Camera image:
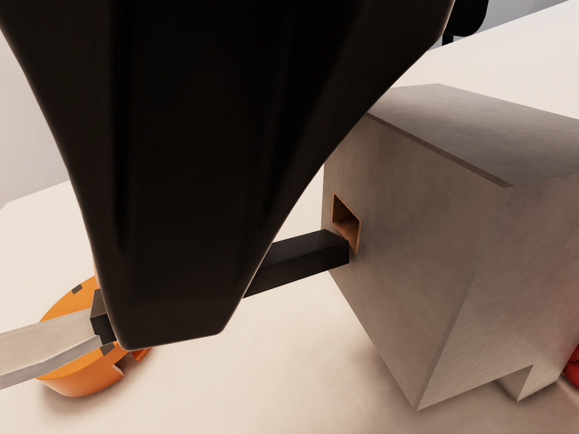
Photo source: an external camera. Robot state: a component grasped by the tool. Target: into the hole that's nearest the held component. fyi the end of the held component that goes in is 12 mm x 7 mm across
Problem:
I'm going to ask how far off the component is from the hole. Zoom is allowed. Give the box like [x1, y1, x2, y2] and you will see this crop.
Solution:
[220, 170, 400, 350]
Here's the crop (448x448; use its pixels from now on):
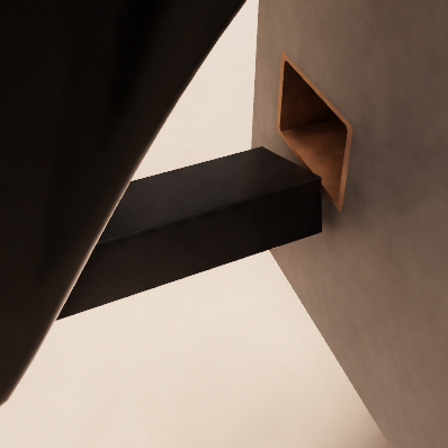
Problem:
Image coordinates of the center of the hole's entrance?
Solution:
(310, 128)
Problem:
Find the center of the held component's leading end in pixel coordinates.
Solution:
(291, 187)
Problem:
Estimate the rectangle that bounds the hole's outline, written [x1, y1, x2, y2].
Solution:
[279, 58, 348, 204]
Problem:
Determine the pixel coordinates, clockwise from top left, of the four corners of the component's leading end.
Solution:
(262, 145), (323, 176), (323, 233), (264, 196)
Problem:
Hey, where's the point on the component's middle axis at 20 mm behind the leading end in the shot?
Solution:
(139, 232)
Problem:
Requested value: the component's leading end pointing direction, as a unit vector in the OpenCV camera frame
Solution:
[0.89, -0.21, 0.42]
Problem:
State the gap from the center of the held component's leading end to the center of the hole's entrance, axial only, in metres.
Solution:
0.002 m
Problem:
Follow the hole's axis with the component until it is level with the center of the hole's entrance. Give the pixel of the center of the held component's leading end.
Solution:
(304, 184)
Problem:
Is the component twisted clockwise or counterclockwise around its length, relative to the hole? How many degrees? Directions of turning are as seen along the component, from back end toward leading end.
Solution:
counterclockwise, 15°
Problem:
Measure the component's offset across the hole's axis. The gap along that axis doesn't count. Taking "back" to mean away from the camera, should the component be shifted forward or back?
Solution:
forward
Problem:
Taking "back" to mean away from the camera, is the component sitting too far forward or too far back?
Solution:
too far back
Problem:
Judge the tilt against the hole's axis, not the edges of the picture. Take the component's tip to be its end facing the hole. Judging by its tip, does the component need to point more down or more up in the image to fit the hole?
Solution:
down
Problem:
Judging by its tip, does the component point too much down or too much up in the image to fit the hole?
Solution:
up
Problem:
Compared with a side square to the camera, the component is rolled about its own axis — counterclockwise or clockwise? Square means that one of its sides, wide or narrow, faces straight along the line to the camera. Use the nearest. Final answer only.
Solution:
clockwise
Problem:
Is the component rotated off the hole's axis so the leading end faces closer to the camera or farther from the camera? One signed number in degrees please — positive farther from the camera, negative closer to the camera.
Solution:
10
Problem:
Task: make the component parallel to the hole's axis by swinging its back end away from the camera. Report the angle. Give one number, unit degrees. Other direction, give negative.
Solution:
10
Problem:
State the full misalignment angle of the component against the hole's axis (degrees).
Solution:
10°
